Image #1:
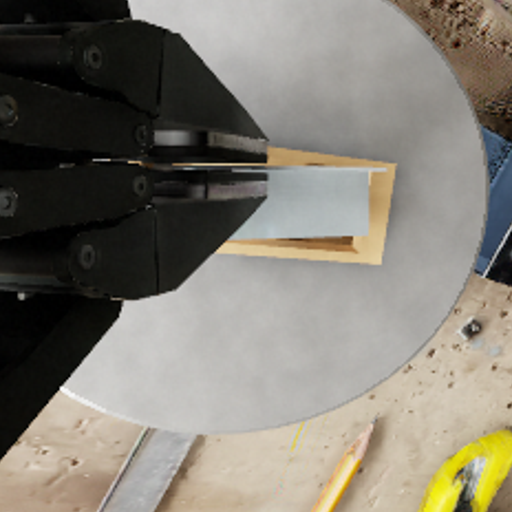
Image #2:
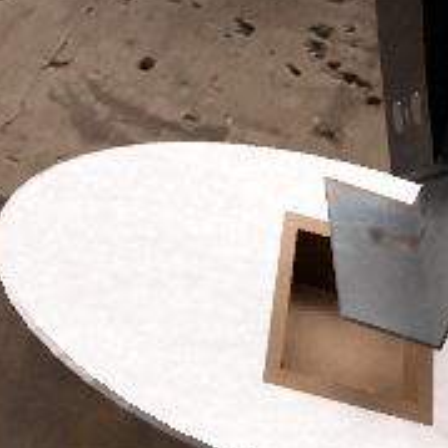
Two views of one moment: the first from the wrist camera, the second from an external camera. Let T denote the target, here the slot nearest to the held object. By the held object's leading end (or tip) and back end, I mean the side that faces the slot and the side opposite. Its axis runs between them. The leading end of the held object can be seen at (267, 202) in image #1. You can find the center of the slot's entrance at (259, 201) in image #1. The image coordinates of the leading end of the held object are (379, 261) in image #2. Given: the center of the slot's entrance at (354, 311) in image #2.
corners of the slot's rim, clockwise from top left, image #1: (143, 140), (371, 170), (359, 253), (131, 235)

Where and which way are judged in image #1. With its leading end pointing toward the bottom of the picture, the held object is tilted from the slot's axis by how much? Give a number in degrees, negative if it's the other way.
7

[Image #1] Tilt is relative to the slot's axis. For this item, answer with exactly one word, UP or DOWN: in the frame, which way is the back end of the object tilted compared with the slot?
UP
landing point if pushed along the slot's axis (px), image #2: (362, 316)
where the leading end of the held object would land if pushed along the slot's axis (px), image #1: (264, 196)
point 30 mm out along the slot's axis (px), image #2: (404, 154)

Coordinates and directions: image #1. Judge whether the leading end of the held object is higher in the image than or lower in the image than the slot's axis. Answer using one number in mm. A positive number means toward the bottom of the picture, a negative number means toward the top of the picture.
-1.2

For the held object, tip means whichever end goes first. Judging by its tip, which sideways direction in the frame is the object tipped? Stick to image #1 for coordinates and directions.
Left

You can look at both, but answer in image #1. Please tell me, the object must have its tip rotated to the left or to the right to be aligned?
To the right.

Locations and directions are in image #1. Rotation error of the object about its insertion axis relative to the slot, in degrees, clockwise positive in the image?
-7

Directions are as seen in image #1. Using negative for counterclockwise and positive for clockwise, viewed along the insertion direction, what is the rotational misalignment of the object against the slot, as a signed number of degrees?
-7°
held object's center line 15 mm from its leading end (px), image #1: (277, 204)
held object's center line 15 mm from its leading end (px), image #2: (415, 186)
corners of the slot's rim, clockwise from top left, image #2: (297, 228), (420, 261), (417, 404), (280, 367)

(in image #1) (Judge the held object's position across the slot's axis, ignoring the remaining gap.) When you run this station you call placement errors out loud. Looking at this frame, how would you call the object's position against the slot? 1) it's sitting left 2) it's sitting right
2

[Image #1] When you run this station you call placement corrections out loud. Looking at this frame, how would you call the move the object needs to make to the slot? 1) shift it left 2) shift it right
1
